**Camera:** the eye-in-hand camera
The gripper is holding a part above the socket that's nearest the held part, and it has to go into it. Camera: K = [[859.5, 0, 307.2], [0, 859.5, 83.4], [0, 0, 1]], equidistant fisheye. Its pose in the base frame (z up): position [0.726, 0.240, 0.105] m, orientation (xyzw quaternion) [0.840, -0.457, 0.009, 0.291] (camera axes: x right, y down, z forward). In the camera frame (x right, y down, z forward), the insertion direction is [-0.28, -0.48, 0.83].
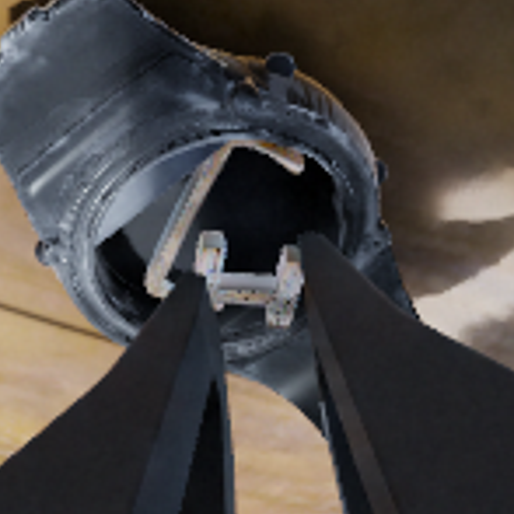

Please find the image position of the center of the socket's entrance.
[225, 250]
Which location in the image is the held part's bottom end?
[246, 273]
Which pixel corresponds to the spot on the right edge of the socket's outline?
[349, 208]
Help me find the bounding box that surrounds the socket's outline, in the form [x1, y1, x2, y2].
[94, 140, 349, 342]
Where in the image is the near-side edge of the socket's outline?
[190, 147]
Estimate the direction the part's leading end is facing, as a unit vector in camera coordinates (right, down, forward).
[-0.12, -0.50, 0.86]
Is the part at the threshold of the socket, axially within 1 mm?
no
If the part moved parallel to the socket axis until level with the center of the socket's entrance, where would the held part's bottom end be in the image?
[237, 248]
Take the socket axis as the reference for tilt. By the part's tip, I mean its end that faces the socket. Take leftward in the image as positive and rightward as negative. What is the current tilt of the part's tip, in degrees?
-9°
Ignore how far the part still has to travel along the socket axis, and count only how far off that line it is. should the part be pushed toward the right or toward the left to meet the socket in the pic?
toward the left
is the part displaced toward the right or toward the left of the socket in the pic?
toward the right
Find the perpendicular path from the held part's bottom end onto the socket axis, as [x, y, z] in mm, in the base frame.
[-1.1, 1.3, 0.0]
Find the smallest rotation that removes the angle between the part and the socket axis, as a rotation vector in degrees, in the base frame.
[8, 6, 0]
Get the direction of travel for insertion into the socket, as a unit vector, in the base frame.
[0.00, 0.00, -1.00]
